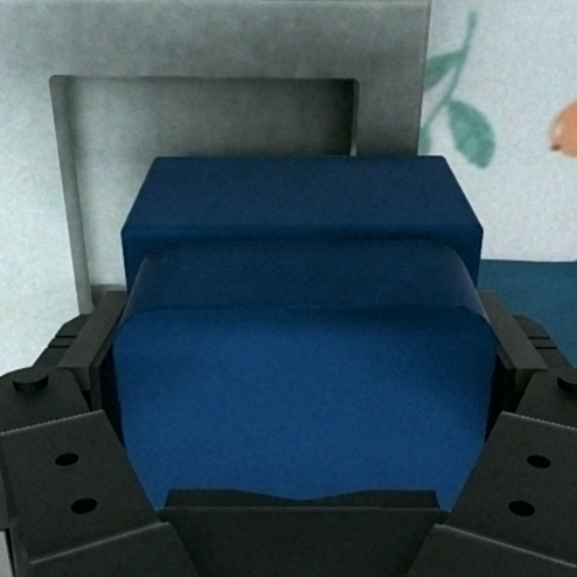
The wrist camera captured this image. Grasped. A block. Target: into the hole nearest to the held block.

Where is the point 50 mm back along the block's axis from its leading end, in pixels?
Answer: (303, 423)

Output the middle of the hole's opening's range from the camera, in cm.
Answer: 17.2 cm

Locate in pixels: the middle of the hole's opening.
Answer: (209, 217)

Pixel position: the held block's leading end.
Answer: (299, 281)

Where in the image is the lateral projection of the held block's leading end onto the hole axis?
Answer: (209, 218)

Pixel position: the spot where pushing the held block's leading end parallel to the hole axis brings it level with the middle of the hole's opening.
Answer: (299, 279)

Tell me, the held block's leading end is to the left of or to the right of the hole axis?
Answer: Right

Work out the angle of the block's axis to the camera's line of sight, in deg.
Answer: 29°

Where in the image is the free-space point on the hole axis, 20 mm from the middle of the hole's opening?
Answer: (200, 260)

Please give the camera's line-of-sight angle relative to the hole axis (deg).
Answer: 26°

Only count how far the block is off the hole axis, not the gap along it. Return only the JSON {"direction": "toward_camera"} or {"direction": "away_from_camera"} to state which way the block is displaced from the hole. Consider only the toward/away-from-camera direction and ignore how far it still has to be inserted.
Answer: {"direction": "away_from_camera"}

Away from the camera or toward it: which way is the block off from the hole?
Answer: away

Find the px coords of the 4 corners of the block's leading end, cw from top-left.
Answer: (152, 154), (445, 153), (424, 390), (173, 392)

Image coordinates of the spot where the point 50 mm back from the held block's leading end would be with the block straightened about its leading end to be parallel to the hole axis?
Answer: (303, 428)

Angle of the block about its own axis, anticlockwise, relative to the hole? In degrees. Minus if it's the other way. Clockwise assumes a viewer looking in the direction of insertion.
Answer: +1

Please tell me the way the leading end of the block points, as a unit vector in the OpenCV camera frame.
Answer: [-0.01, -0.43, 0.90]

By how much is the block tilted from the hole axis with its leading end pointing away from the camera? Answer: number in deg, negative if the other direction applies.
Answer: +1

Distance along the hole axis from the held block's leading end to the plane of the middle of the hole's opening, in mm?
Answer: 1.0 mm

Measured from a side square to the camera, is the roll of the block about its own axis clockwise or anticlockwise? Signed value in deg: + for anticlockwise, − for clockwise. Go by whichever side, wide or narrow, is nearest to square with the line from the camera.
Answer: -1
